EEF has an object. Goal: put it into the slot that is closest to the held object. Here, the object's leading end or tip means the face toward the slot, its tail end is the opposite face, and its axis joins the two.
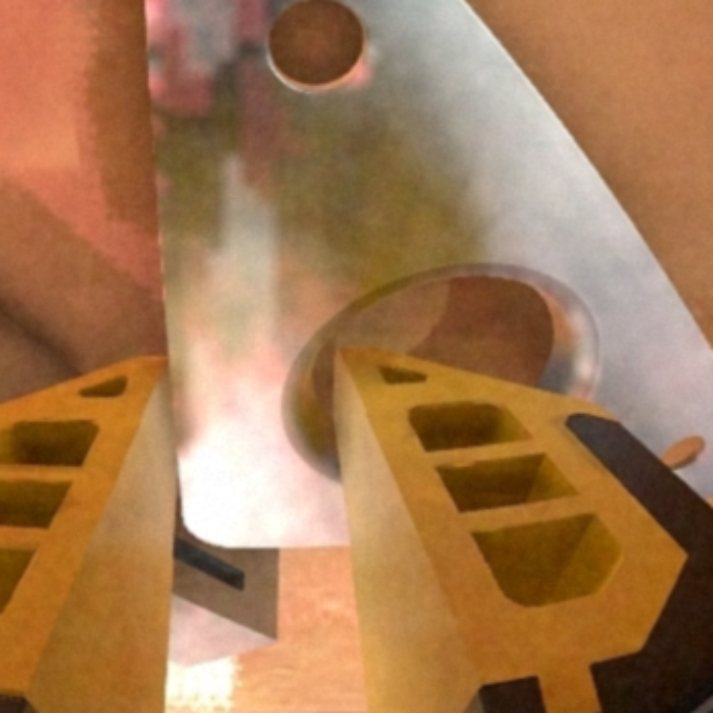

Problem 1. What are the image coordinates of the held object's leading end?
(201,535)

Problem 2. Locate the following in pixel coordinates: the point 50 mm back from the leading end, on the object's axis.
(459,383)

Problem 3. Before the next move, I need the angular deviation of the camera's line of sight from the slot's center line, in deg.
48.1 deg

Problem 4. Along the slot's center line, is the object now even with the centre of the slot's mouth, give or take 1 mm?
No

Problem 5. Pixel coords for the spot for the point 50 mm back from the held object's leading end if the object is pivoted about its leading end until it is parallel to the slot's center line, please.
(470,404)

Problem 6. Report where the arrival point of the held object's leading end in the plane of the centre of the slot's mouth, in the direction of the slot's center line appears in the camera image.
(155,554)

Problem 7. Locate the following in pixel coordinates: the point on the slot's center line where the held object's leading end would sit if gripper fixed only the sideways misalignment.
(220,528)

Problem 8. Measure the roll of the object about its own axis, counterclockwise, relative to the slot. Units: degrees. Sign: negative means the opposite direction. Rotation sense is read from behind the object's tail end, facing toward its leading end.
0.2

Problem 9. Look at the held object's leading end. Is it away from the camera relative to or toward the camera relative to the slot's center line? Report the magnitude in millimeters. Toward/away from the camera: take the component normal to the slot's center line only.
Toward, 5.6 mm

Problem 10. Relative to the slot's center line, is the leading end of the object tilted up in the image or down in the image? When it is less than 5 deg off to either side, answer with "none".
none

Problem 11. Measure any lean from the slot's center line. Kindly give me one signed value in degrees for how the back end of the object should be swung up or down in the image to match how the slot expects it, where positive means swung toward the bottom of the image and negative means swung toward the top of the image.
+3.6°
